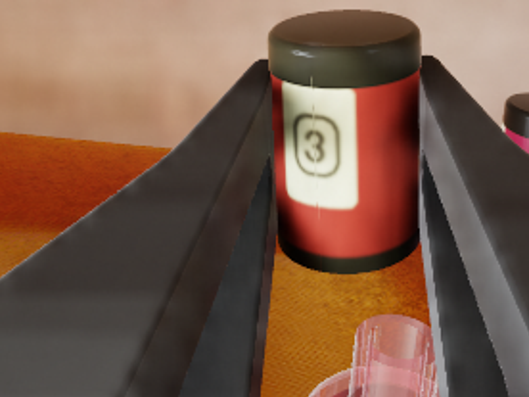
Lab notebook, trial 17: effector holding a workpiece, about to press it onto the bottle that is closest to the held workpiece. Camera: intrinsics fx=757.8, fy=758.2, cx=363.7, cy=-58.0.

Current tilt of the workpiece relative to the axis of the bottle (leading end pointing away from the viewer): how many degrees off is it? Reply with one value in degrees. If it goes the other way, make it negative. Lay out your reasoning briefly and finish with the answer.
If it were straight, the workpiece would be seen about 64° from end-on
It's seen about 60° from end-on
Its top leans 64 - 60 = 4° toward the viewer, so its leading end points away from the viewer
Answer: 4
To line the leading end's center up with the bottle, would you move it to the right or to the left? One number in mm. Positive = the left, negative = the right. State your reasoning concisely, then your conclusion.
Leading end at (349, 231), bottle at (398, 339)
Gap along the axis ≈ 15.3 mm
Pushed straight on, it lands at (338, 327)
Its miss has a component of 60.9 px to the left
Scale that way ≈ 6.63 px/mm
Offset = 60.9 / 6.63 = 9.2 mm
Answer: -9.2
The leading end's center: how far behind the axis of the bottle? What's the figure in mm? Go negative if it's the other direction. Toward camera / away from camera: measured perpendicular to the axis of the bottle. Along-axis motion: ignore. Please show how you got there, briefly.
Leading end at (349, 231), bottle at (398, 339)
Gap along the axis ≈ 15.3 mm
Pushed straight on, it lands at (338, 327)
Its miss has a component of 2.7 px away from the viewer
Scale that way ≈ 3.99 px/mm
Offset = 2.7 / 3.99 = 0.7 mm
Answer: 0.7
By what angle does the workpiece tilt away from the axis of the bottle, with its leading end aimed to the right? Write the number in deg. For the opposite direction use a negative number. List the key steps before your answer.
Leading end at (349, 231)
30 mm back along its center line: (344, 38)
If it were straight, that would be at (371, 36)
The difference has a component of 26.0 px to the left
At about 6.87 px/mm, that's 26.0 / 6.87 = 3.8 mm
Its top leans asin(3.8 / 30) = 7° that way, so its leading end points to the right
Answer: 7
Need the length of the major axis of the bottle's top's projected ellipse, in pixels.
86 px
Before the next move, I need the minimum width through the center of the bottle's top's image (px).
52 px
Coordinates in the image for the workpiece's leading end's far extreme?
(355, 196)
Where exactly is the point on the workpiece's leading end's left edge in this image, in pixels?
(278, 230)
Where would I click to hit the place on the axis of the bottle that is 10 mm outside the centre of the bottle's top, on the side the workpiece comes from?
(406, 276)
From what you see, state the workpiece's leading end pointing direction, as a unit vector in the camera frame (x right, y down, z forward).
[0.02, 0.99, 0.16]
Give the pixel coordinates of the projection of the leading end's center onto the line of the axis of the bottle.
(410, 242)
